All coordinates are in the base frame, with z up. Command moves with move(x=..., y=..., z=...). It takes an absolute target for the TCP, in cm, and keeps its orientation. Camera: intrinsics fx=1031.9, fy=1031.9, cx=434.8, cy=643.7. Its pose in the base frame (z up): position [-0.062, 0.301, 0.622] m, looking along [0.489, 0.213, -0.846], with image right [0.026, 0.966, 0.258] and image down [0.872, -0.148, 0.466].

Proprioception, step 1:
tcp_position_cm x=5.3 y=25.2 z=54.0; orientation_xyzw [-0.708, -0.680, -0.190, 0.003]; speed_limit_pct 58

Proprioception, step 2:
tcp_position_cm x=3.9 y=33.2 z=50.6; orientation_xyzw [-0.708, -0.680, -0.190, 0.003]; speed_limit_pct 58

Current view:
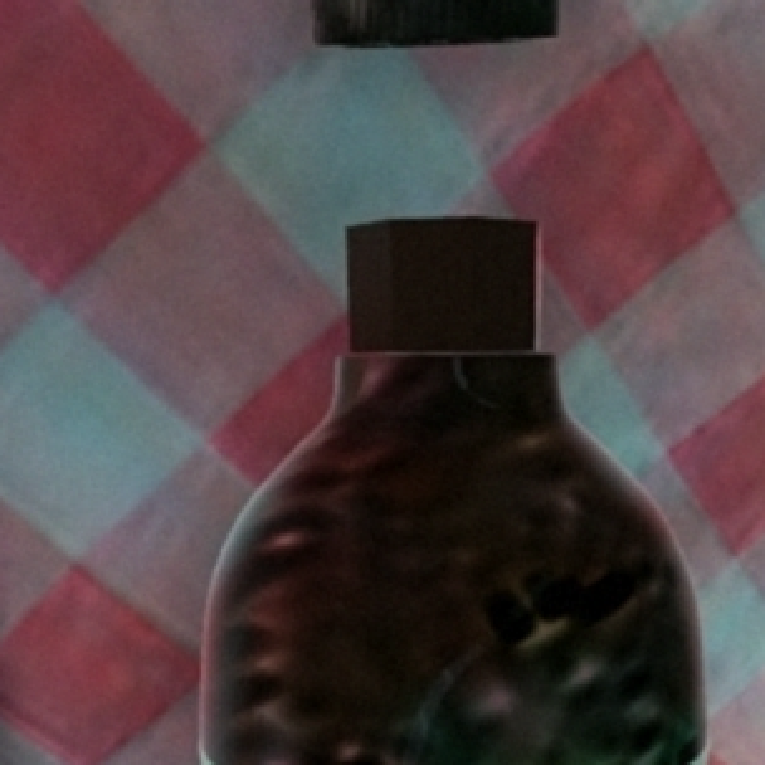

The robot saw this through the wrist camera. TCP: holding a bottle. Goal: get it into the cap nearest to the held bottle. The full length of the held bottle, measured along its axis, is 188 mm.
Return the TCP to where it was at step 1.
move(x=5.3, y=25.2, z=54.0)
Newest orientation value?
[-0.708, -0.680, -0.190, 0.003]
